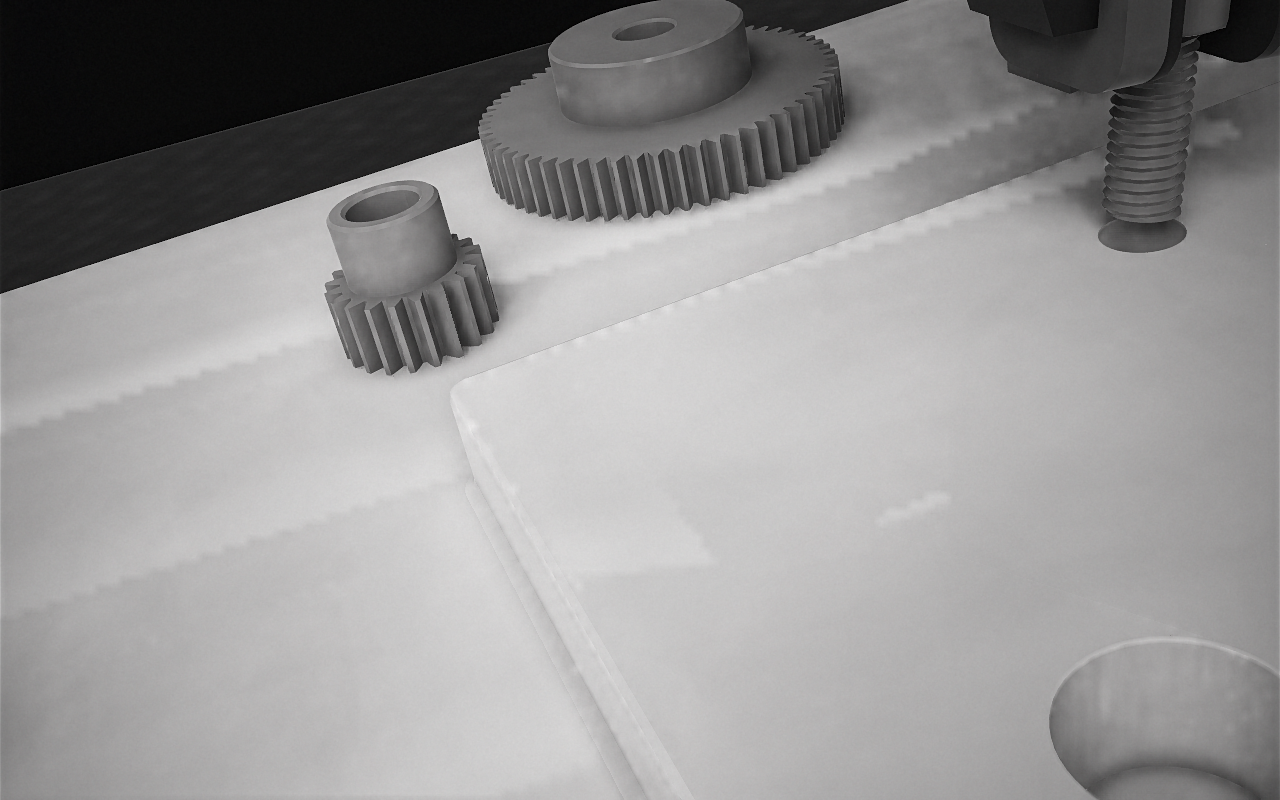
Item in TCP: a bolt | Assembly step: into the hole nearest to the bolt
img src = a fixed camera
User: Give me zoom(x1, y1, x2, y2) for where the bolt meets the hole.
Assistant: zoom(1020, 10, 1280, 270)
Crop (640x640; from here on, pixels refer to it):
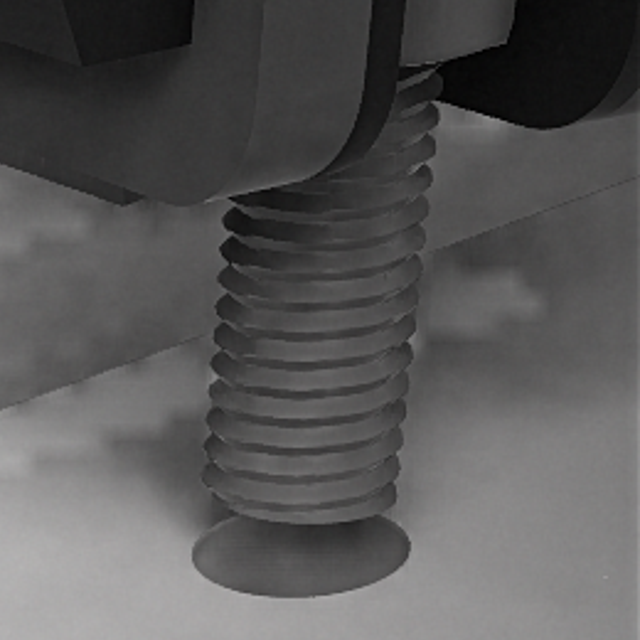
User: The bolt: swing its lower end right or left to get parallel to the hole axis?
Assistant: Right
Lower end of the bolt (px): (297, 491)
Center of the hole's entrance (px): (300, 547)
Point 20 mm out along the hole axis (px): (301, 116)
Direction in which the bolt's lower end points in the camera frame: [0.09, 0.88, 0.47]
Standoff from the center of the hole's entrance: 2.5 mm
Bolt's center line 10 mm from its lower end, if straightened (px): (298, 280)
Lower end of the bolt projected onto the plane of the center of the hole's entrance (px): (297, 543)
